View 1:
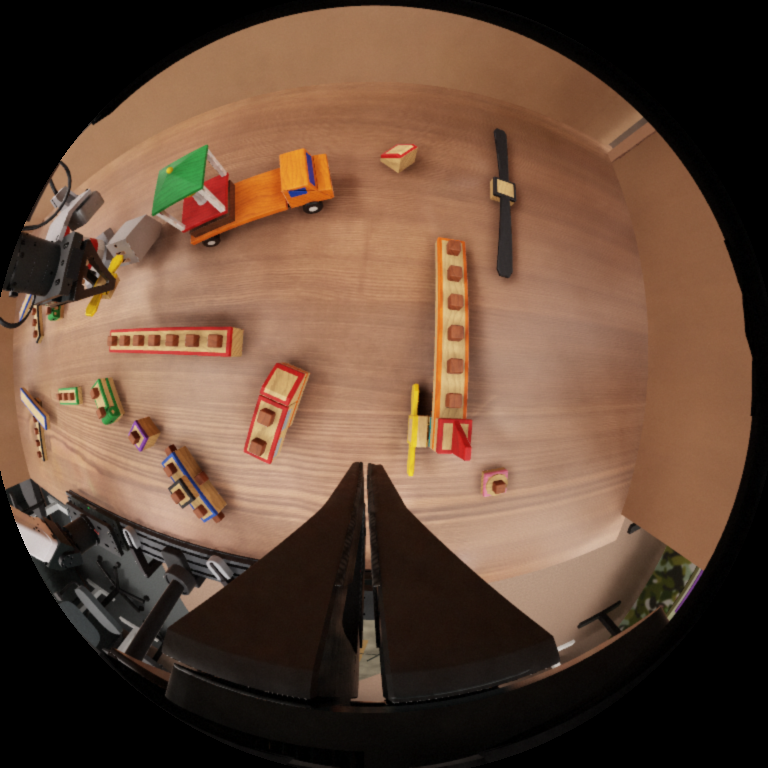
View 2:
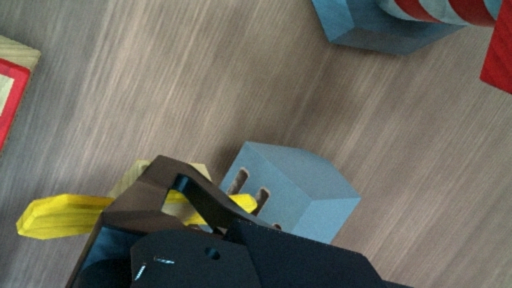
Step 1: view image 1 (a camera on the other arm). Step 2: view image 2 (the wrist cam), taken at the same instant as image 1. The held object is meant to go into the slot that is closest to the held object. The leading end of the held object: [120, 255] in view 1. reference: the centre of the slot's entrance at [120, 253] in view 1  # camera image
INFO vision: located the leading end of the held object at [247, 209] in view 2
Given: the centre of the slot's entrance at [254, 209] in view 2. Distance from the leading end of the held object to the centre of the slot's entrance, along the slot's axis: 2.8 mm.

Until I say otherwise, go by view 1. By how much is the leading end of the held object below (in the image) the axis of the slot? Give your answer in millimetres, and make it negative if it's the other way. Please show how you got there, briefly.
Leading end at [120, 255], slot at [120, 253]
Gap along the axis ≈ 2.8 mm
Pushed straight in, it lands at [121, 254]
Its miss has a component of 1.0 px toward the bottom of the picture
Scale that way ≈ 0.61 px/mm
Offset = 1.0 / 0.61 = 1.6 mm
Final answer: 1.6

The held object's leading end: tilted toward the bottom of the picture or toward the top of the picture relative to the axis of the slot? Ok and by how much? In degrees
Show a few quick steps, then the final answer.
Leading end at [120, 255]
50 mm back along its center line: [103, 284]
If it were straight, that would be at [101, 283]
The difference has a component of 2.5 px toward the bottom of the picture
At about 0.65 px/mm, that's 2.5 / 0.65 = 3.8 mm
Its tail end leans asin(3.8 / 50) = 4° that way, so its leading end points toward the top of the picture
Final answer: 4° up

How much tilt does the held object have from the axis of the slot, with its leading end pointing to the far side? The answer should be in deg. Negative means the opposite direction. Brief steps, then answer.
If it were straight, the held object would be seen about 60° from end-on
It's seen about 59° from end-on
Its tail end leans 60 - 59 = 1° to the near side, so its leading end points to the far side
Final answer: 1

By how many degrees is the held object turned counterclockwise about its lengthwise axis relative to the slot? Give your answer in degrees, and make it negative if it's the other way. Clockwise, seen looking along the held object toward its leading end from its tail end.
-19

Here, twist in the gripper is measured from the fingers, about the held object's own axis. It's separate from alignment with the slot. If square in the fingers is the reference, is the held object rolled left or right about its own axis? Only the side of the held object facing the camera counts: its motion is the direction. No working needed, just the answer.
right

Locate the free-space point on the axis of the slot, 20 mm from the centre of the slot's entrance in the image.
[113, 264]

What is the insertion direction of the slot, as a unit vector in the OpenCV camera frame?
[0.05, -0.91, 0.40]

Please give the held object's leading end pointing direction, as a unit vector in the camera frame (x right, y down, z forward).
[0.02, -0.94, 0.34]

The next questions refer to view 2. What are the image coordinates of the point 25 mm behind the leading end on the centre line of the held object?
[207, 210]

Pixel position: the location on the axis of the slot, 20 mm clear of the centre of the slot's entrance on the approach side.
[226, 211]

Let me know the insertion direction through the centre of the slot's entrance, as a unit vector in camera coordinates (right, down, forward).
[0.59, 0.08, 0.80]

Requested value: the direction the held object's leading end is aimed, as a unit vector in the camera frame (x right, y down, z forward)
[0.65, 0.09, 0.76]

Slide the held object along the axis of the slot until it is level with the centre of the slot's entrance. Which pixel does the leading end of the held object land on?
[251, 208]

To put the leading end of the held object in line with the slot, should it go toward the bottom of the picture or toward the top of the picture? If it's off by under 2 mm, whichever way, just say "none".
none

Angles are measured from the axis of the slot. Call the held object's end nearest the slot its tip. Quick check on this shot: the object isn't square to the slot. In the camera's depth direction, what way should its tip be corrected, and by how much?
Away from the camera, 4°

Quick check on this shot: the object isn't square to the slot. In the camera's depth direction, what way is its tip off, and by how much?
Toward the camera, 4°
